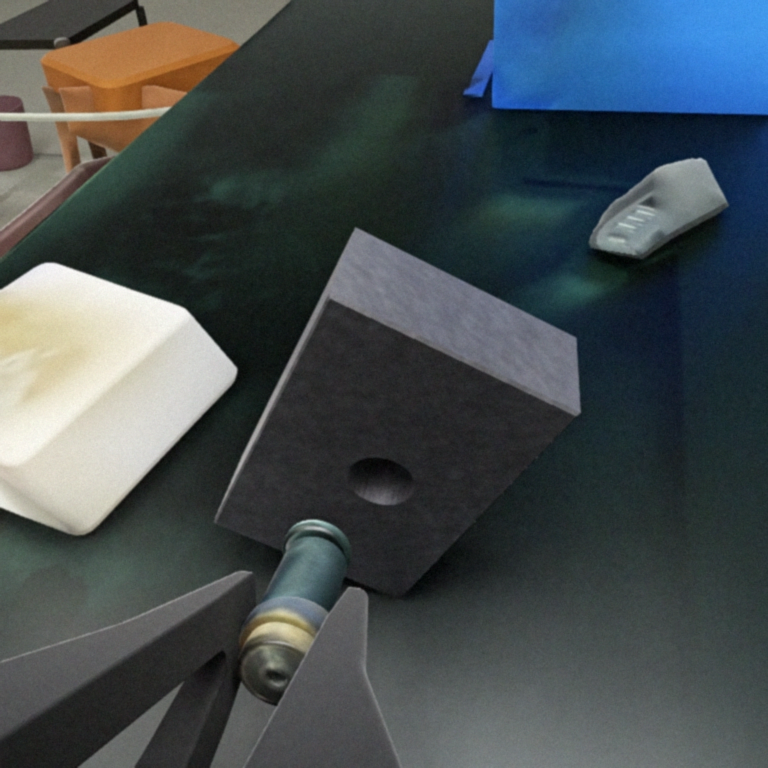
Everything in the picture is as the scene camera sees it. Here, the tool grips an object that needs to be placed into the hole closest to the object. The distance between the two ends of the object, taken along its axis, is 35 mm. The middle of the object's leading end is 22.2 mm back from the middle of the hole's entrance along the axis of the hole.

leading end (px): (318, 547)
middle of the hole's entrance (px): (380, 482)
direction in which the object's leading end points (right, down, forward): [0.16, -0.41, 0.90]
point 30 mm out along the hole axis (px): (355, 593)
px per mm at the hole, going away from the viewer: 2.8
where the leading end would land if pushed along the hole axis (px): (340, 468)
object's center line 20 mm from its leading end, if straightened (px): (293, 634)

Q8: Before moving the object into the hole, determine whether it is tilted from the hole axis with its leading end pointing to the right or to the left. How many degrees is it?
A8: right, 3 degrees

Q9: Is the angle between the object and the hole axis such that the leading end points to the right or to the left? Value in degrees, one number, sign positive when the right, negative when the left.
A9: 3

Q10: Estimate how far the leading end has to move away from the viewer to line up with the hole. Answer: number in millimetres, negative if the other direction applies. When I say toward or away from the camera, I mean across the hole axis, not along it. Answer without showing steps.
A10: 1

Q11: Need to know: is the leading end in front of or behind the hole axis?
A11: in front

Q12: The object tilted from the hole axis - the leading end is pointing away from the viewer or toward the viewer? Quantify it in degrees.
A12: away, 16 degrees

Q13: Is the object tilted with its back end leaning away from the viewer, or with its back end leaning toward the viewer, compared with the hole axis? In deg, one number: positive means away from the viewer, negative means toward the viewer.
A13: -16
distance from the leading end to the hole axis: 10 mm
